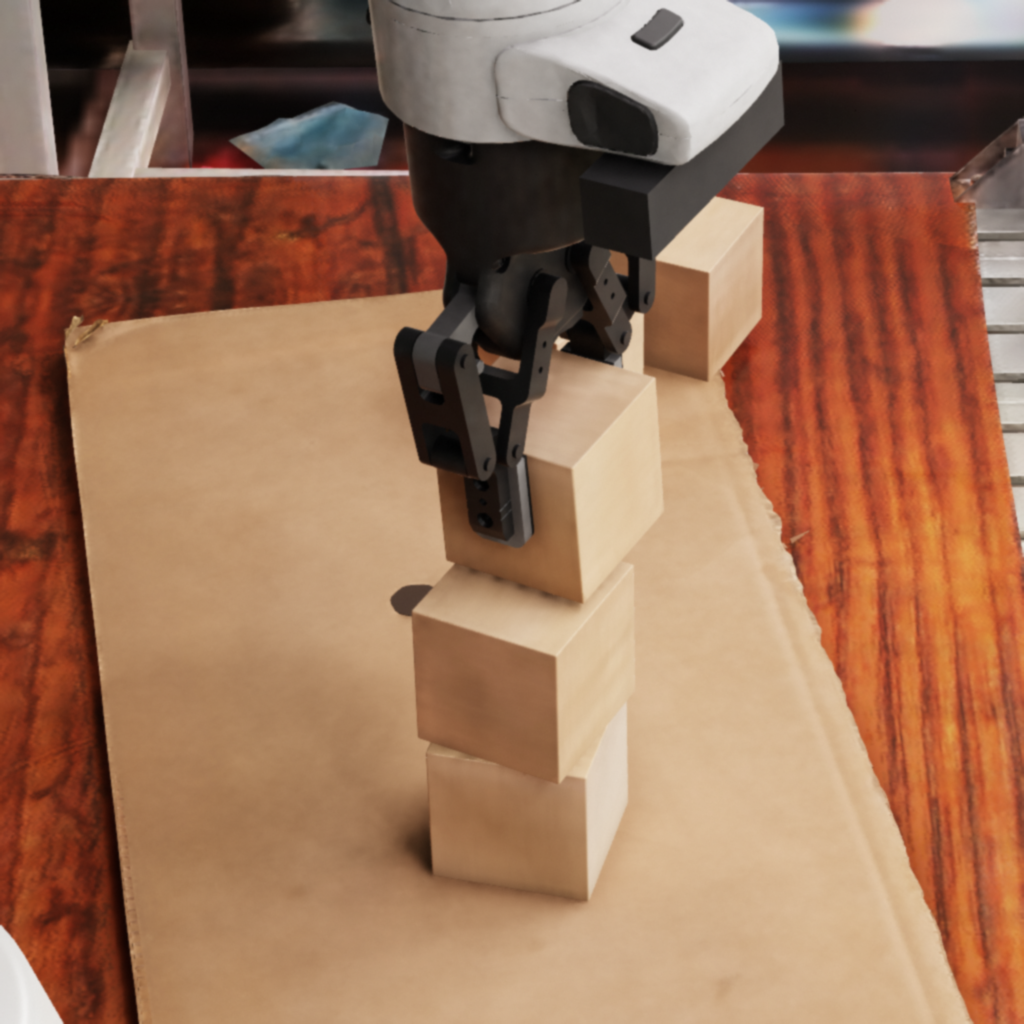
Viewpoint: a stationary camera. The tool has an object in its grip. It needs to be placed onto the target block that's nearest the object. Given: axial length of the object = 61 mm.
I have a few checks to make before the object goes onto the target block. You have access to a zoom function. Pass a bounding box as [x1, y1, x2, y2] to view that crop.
[280, 280, 830, 830]
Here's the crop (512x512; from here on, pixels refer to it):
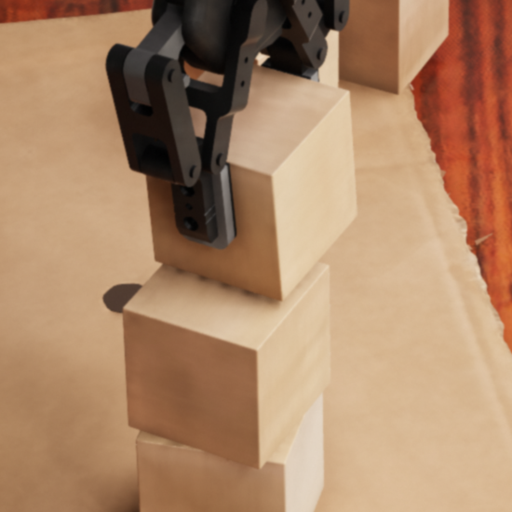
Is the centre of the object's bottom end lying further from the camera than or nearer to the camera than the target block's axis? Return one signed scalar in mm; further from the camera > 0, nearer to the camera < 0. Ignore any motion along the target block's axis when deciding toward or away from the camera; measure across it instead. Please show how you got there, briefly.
Bottom at [256, 238], target block at [226, 286]
Gap along the axis ≈ 3.8 mm
Pushed straight on, it lands at [256, 246]
Its miss has a component of 38.9 px further from the camera
Scale that way ≈ 1.54 px/mm
Offset = 38.9 / 1.54 = 25.3 mm
Final answer: 25.3
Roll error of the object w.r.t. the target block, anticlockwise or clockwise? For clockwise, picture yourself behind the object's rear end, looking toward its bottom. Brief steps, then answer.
Across its bottom, its midline runs from [193, 219] to [321, 258]
Matched to the target block, that would run from [191, 221] to [322, 256]
So it's rolled about 2° clockwise
Final answer: Clockwise
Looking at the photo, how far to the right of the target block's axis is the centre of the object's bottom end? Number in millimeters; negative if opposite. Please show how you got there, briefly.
Bottom at [256, 238], target block at [226, 286]
Gap along the axis ≈ 3.8 mm
Pushed straight on, it lands at [256, 246]
Its miss has a component of 31.2 px to the right
Scale that way ≈ 2.58 px/mm
Offset = 31.2 / 2.58 = 12.1 mm
Final answer: 12.1
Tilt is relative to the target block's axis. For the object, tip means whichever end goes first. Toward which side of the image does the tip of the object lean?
Right
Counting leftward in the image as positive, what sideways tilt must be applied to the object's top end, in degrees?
-3°
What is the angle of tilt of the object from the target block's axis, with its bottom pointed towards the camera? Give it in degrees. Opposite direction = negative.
-2
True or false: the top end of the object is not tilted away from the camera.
True
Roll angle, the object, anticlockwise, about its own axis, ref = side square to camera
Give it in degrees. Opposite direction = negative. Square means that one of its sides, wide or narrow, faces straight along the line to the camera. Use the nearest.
-33
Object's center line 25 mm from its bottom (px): [252, 187]
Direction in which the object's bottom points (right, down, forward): [0.08, 0.79, 0.61]
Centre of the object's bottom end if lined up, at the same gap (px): [226, 278]
